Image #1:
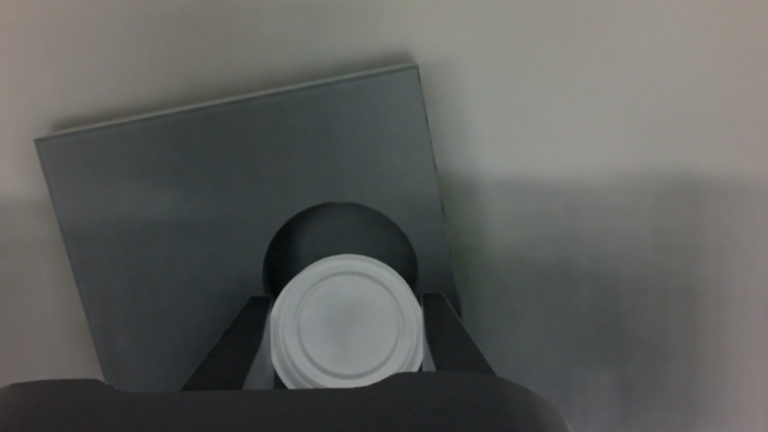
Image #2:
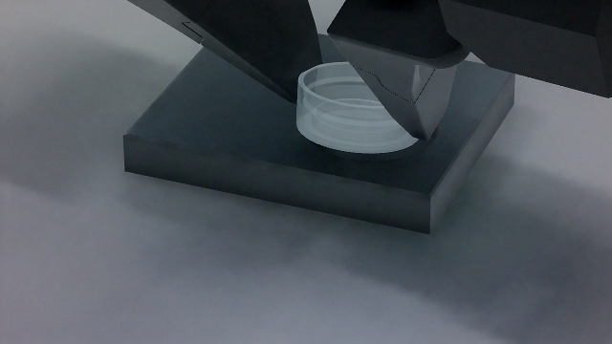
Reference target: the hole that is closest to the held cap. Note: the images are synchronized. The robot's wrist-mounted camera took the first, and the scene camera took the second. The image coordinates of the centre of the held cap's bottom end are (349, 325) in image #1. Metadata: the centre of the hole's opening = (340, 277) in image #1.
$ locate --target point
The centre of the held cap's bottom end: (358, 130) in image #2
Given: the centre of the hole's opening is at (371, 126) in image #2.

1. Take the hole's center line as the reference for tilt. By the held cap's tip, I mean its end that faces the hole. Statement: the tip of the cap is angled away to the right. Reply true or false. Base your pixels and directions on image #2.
false

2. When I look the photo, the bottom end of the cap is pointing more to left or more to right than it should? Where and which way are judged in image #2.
left

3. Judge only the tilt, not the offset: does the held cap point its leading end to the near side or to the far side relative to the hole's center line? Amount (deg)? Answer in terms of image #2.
near side, 9 degrees

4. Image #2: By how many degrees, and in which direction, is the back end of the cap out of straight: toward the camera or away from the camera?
9°, away from the camera

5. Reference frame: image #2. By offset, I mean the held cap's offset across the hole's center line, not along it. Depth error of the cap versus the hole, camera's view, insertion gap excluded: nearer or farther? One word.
nearer

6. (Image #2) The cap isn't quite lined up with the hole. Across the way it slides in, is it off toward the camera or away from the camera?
toward

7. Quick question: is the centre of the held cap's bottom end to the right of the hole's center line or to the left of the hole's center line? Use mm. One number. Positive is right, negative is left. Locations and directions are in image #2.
-3.2

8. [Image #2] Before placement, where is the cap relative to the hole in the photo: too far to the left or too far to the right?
It's too far to the left.

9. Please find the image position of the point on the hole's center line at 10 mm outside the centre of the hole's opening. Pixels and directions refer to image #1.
(339, 293)

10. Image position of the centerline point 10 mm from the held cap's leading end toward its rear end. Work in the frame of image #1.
(346, 335)

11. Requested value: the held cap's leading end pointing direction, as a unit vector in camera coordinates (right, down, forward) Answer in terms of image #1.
[0.00, -0.07, 1.00]

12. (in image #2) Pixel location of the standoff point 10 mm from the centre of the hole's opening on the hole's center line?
(372, 89)

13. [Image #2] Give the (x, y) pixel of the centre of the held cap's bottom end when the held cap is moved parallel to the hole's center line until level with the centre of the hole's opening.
(358, 144)

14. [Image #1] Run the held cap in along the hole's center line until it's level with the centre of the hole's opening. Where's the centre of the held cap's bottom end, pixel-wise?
(349, 318)
